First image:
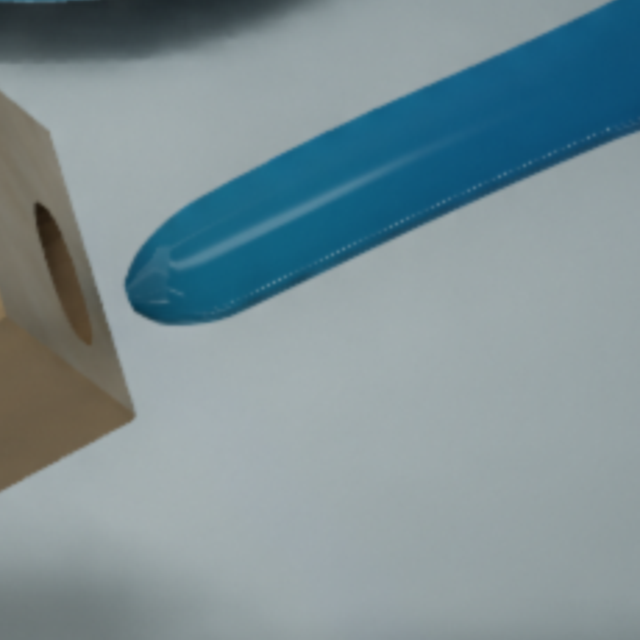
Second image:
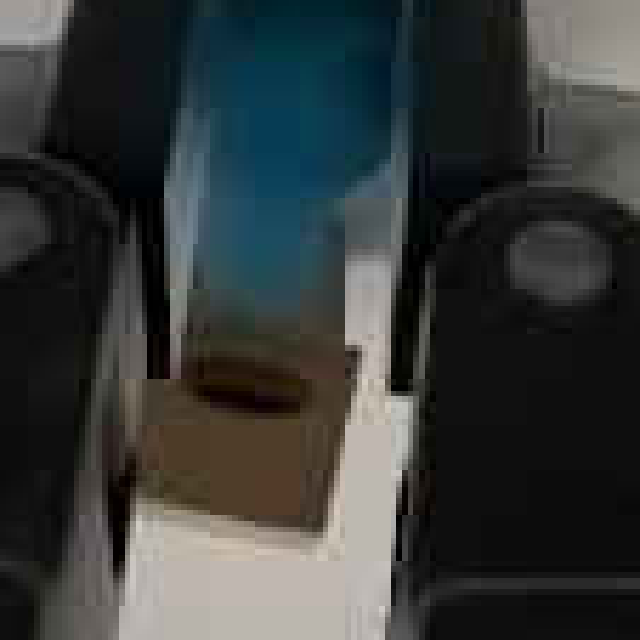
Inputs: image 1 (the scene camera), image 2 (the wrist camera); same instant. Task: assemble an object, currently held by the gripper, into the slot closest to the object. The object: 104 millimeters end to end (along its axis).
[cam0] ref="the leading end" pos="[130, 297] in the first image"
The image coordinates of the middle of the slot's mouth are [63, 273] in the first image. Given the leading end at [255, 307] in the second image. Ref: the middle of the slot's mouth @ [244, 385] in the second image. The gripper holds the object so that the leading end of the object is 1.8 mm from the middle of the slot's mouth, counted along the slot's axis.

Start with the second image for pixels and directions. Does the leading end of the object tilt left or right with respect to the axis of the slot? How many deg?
left, 1.5°

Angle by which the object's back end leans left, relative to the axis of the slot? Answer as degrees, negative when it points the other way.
-1.5
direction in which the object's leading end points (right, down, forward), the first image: [-0.87, 0.42, 0.24]
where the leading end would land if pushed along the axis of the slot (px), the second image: [254, 309]
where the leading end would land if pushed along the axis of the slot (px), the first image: [112, 307]
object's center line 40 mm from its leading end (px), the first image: [557, 95]

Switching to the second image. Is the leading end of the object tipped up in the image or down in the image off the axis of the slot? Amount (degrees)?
down, 5.0°

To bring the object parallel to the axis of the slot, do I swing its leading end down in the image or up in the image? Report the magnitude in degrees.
up, 5.0°

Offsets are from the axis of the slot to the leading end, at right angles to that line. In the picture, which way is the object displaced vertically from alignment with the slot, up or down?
Up

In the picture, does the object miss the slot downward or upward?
It misses upward in the picture.
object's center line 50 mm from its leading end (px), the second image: [274, 158]
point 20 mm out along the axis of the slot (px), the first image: [266, 161]
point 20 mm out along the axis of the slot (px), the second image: [244, 360]
